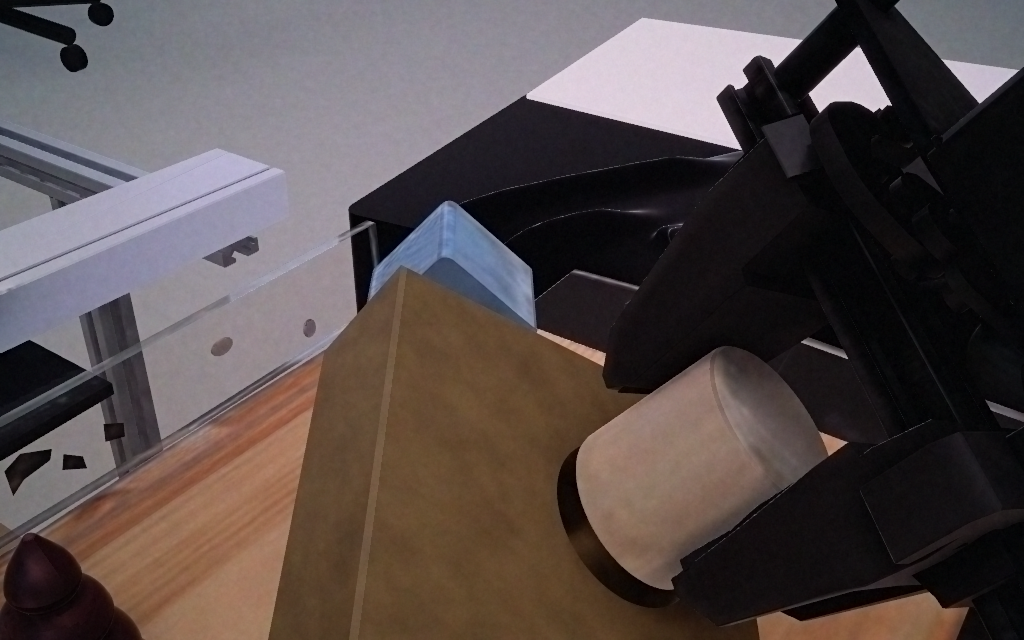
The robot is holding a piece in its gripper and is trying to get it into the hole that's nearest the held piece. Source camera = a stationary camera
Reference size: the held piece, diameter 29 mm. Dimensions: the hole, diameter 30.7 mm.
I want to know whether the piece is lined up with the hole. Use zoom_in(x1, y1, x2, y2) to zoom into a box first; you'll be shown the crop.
zoom_in(480, 240, 880, 640)
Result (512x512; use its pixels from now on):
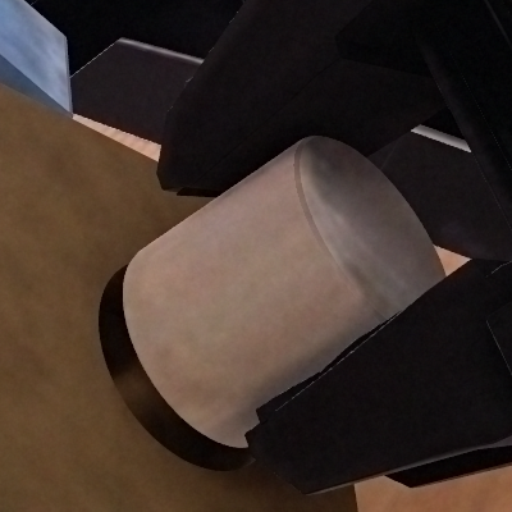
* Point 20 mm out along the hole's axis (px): [292, 292]
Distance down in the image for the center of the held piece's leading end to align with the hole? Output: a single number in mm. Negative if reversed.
1
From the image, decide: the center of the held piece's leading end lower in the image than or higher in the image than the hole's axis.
Higher
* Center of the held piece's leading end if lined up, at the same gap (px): [210, 346]
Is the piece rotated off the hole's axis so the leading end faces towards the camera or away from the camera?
Towards
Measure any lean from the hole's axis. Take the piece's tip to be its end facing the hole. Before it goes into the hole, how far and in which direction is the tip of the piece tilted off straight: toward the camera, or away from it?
7° toward the camera
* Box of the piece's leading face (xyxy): [118, 248, 273, 450]
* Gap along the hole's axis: 4 mm
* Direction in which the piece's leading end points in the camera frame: [-0.66, 0.54, 0.52]
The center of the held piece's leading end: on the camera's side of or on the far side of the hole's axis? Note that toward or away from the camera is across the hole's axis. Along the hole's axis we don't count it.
Camera's side
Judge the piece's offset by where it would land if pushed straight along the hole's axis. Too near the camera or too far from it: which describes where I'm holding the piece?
Too near the camera.
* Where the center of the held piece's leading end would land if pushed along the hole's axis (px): [177, 359]
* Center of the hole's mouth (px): [189, 360]
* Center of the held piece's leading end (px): [198, 345]
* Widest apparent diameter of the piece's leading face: 226 px
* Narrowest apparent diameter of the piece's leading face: 117 px
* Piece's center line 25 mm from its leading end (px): [346, 254]
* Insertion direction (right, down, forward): [-0.58, 0.55, 0.61]
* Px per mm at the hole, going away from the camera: 4.7
